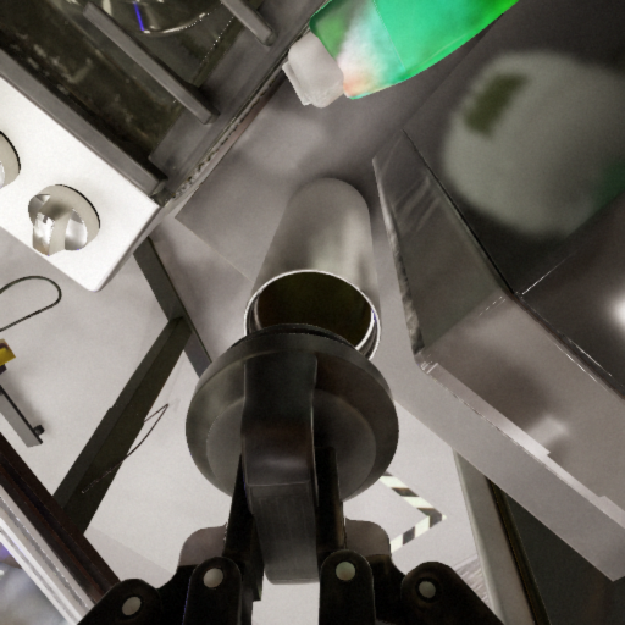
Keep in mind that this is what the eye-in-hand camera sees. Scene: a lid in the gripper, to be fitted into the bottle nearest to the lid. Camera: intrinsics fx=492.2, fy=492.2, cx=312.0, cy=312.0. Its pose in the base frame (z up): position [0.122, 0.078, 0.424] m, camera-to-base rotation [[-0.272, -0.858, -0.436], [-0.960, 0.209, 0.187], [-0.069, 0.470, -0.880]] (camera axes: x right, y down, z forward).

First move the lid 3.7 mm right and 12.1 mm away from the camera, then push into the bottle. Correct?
No. Swing the lid's back end 4° left, pivoting on its leading end. Then make that move, and slide it straight in.
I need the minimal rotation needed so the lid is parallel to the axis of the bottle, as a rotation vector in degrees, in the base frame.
[-4, 2, 0]
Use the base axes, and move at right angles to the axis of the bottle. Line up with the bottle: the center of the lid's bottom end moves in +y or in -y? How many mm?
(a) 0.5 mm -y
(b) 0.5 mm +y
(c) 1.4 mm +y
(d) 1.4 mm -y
c
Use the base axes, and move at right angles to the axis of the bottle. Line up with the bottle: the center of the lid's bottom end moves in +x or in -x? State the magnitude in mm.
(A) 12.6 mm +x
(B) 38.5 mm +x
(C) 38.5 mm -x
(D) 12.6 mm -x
D
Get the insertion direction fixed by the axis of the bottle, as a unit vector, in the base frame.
[0.00, 0.00, -1.00]
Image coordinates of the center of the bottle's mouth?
(311, 332)
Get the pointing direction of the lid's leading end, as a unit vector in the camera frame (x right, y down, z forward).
[0.00, -0.48, 0.88]
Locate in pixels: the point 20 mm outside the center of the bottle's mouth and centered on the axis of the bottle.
(308, 352)
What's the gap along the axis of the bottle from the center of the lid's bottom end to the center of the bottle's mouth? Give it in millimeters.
66.4 mm
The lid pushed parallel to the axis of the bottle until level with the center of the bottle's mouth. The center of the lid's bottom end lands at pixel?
(307, 311)
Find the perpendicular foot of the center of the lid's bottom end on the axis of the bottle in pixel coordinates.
(300, 412)
